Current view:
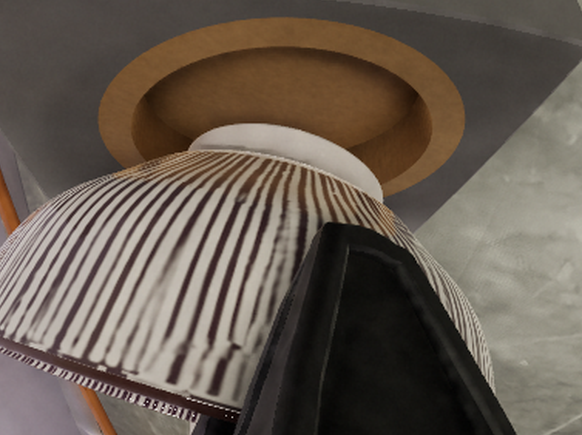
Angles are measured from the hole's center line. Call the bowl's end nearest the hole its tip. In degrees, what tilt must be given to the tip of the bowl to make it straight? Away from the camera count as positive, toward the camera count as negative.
-4.6°
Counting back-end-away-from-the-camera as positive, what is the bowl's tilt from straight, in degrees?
-4.6 degrees
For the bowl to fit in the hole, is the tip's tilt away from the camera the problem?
Yes
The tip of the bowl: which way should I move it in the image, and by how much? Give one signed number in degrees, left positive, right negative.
13.2°
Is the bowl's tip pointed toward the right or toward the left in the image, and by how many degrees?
Toward the right, 13.2°
